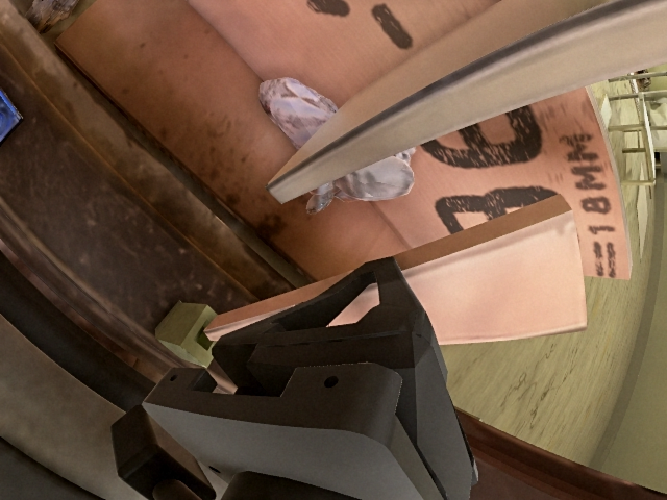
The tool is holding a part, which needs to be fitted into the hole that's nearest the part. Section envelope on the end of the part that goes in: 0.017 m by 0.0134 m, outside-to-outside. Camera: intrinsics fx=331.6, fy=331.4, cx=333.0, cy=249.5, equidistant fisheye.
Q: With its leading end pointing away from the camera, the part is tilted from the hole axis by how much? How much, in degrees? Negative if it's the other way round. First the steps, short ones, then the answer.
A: Leading end at (213, 327)
50 mm back along its center line: (265, 321)
If it were straight, that would be at (260, 334)
The difference has a component of 4.7 px away from the camera
At about 1.27 px/mm, that's 4.7 / 1.27 = 3.7 mm
Its tail end leans asin(3.7 / 50) = 4° that way, so its leading end points towards the camera
Answer: -4

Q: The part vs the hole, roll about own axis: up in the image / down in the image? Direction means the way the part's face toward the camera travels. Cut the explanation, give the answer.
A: Up

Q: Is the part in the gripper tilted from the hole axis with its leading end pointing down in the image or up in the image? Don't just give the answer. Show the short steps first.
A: Leading end at (213, 327)
50 mm back along its center line: (265, 321)
If it were straight, that would be at (260, 334)
The difference has a component of 13.4 px up in the image
At about 1.69 px/mm, that's 13.4 / 1.69 = 7.9 mm
Its tail end leans asin(7.9 / 50) = 9° that way, so its leading end points down in the image
Answer: Down

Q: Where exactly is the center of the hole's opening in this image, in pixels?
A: (207, 335)

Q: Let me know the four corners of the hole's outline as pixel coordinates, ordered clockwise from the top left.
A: (206, 318), (220, 330), (207, 351), (193, 339)

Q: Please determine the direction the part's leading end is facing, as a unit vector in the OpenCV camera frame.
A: [-0.85, 0.22, 0.48]

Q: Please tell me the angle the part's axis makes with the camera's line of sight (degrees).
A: 38°

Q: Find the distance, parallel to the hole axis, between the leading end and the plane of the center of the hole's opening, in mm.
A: 5.5 mm

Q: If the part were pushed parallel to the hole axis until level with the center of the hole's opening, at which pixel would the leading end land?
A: (209, 327)
